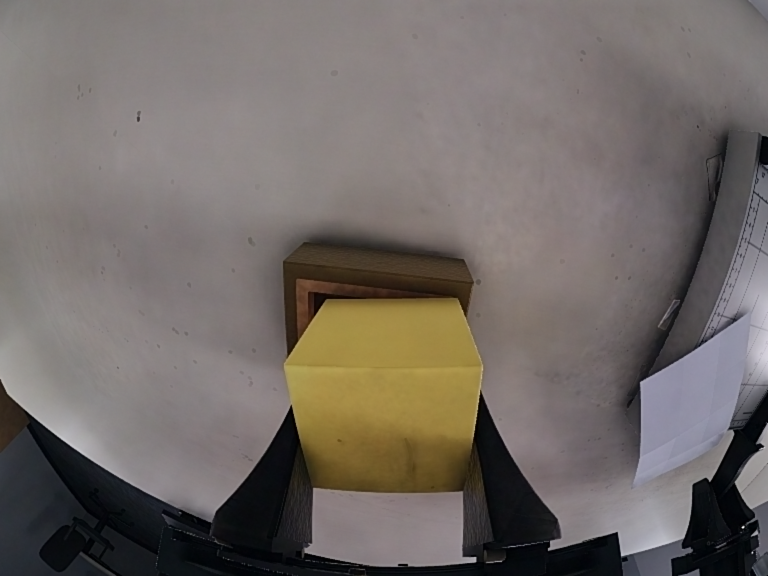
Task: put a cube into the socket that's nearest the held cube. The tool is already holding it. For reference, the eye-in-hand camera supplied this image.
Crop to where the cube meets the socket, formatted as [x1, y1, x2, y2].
[250, 220, 570, 540]
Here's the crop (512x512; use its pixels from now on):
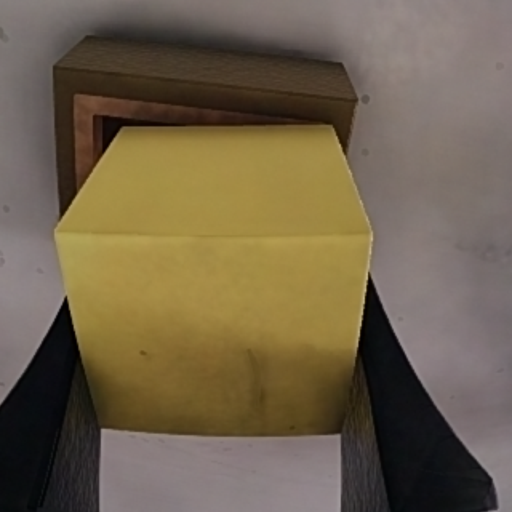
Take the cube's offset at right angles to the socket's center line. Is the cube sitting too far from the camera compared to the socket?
No
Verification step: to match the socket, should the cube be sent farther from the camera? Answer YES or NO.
YES
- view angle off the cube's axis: 30.0°
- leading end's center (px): (228, 218)
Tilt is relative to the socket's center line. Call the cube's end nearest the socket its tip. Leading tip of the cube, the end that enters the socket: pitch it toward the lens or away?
Toward the lens
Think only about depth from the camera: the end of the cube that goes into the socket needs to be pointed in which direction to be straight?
Toward the camera
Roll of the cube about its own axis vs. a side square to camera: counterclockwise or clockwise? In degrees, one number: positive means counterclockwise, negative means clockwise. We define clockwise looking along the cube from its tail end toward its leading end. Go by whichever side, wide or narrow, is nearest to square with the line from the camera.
5.6
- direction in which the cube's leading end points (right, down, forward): [0.07, -0.31, 0.95]
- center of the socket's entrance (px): (189, 214)
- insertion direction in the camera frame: [0.08, -0.39, 0.92]
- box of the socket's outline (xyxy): [92, 114, 303, 296]
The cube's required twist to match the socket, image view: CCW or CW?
CW
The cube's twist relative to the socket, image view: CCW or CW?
CCW
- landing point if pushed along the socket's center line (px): (229, 212)
